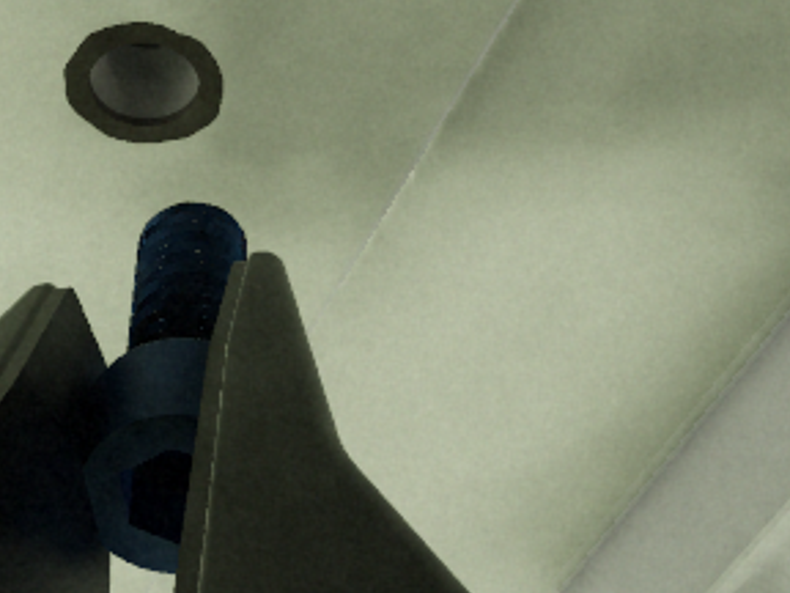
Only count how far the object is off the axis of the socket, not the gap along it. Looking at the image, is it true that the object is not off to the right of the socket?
No

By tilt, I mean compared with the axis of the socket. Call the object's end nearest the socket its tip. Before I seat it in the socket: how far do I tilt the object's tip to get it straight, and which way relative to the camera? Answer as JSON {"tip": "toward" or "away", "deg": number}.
{"tip": "toward", "deg": 12}

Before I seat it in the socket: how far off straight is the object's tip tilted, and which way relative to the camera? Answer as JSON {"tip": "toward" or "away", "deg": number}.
{"tip": "away", "deg": 12}

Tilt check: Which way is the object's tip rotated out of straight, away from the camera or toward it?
The tip is rotated 12° away from the camera.

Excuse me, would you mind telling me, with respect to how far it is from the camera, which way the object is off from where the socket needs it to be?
Too far from the camera

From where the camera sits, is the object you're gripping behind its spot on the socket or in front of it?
Behind

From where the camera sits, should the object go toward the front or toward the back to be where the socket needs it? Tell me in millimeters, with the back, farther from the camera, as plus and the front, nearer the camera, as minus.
-5.0 mm
